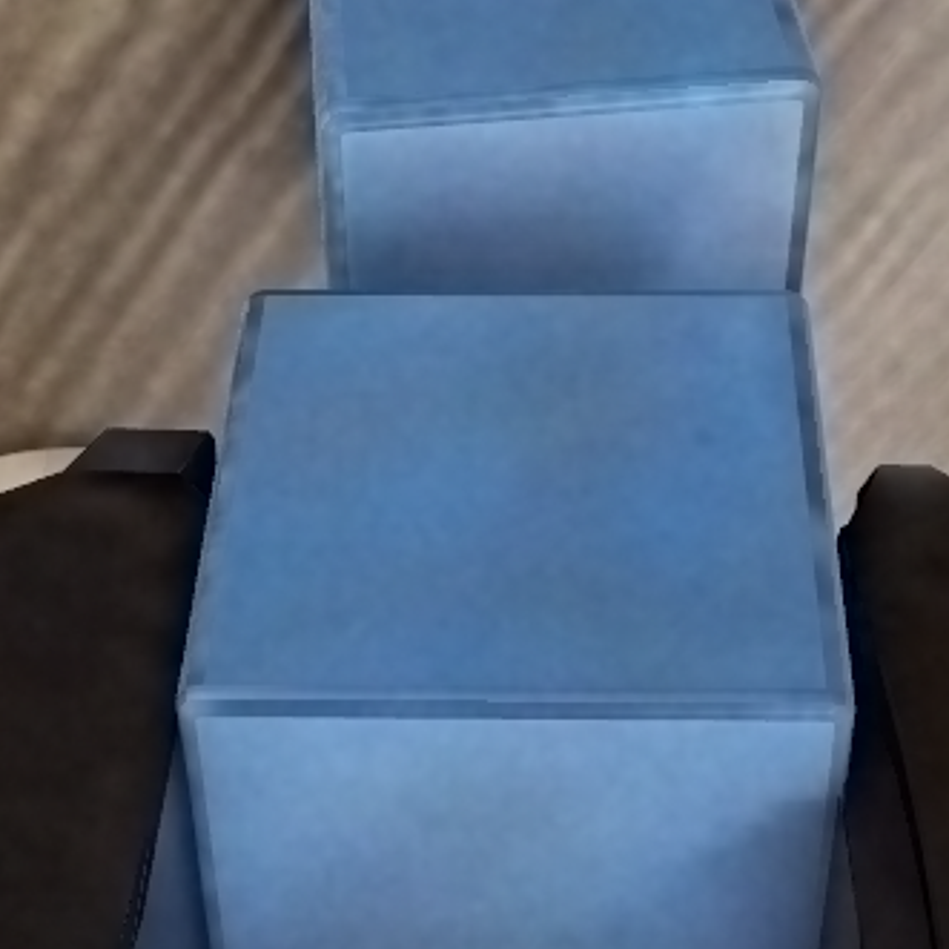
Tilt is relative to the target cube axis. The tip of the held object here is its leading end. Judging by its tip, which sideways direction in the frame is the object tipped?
Right
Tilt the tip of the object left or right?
Left
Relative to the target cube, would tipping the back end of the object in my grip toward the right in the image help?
Yes
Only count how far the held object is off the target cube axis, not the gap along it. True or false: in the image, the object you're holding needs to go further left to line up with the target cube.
False
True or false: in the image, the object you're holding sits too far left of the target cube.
True
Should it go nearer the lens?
Yes
